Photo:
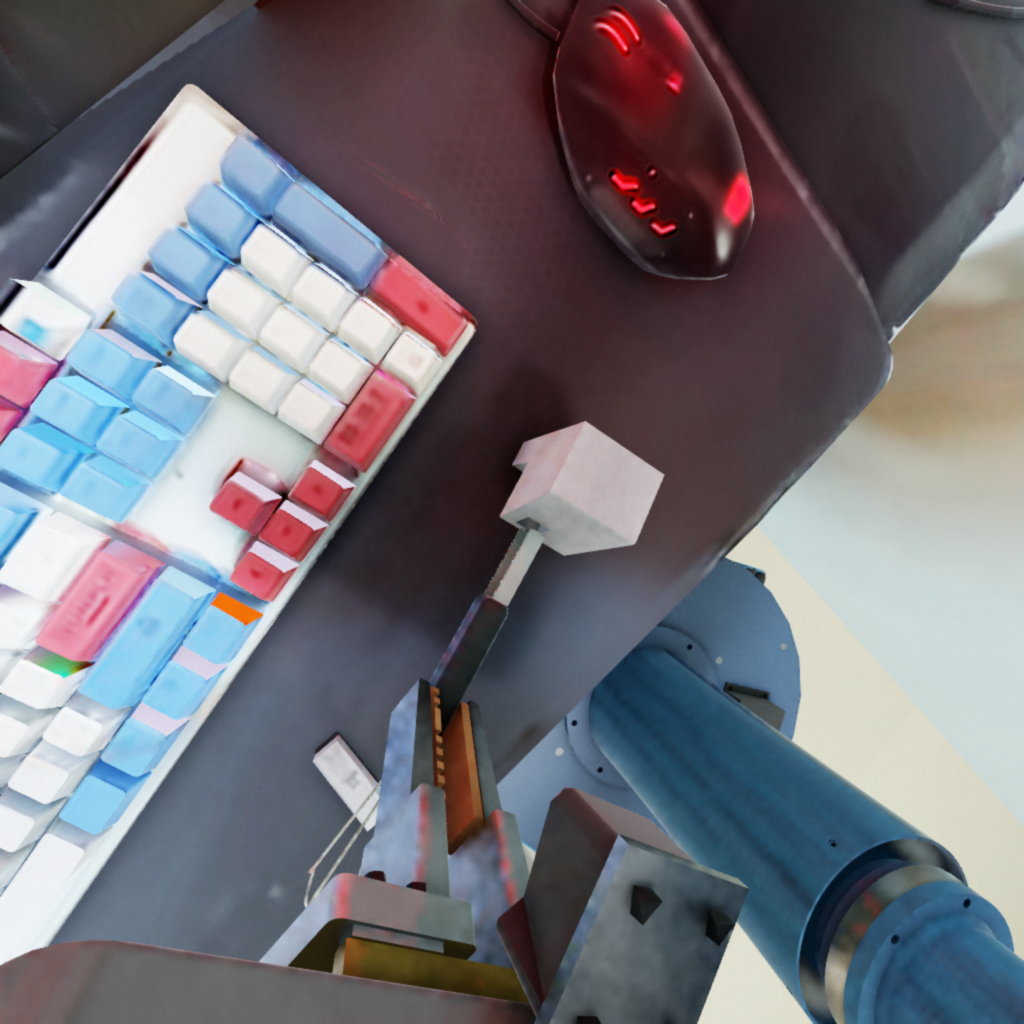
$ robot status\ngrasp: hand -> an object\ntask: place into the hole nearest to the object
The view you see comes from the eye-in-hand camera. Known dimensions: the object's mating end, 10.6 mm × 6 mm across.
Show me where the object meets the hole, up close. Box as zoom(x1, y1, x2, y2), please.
zoom(460, 480, 610, 630)
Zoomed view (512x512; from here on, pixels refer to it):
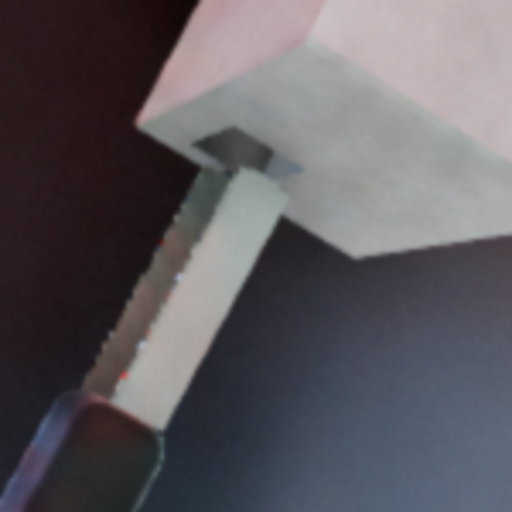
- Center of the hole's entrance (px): (246, 156)
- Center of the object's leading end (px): (248, 175)
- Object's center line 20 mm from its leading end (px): (153, 350)
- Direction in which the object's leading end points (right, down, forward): [0.48, -0.86, 0.18]
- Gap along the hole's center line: 2.3 mm
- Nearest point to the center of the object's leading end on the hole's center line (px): (237, 175)
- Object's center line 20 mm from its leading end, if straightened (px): (160, 351)
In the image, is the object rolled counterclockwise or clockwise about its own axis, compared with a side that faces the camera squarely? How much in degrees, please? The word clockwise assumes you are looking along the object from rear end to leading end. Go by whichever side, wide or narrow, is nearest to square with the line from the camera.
19.4° clockwise
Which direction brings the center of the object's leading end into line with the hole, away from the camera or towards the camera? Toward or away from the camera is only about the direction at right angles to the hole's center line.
Away
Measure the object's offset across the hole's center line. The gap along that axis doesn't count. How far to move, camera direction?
1.9 mm away from the camera.
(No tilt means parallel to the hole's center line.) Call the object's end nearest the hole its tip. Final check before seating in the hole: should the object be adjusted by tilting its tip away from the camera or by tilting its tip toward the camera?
It should be adjusted by tilting its tip 6.2° away from the camera.
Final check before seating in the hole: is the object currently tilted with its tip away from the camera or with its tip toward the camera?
It is tilted with its tip 6.2° toward the camera.
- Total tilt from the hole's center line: 6.5°
